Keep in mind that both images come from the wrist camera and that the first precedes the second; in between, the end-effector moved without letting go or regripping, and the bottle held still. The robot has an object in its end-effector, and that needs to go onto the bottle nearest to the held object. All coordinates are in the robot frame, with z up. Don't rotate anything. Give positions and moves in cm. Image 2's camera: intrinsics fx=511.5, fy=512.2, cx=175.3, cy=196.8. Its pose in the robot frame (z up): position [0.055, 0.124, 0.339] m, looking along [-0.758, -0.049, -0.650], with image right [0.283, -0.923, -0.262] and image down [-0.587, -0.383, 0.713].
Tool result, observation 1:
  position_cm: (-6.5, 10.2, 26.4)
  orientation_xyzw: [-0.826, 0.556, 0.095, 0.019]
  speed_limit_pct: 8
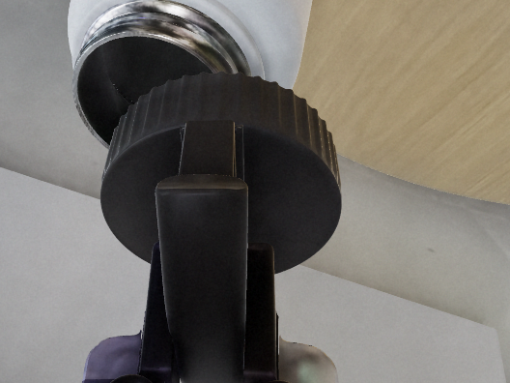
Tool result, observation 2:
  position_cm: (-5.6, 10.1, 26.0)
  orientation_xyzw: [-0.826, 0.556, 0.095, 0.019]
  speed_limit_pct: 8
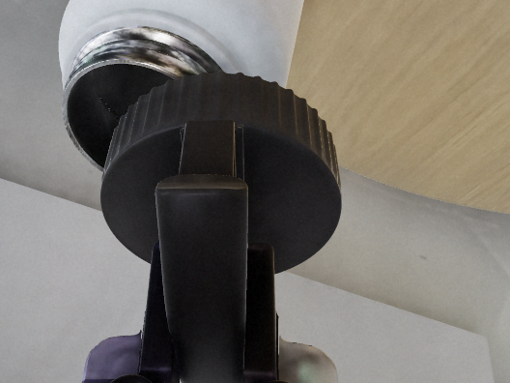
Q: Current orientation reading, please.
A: [-0.826, 0.556, 0.095, 0.019]

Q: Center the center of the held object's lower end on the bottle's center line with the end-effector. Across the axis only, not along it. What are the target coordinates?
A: (-6.9, 12.9, 26.0)
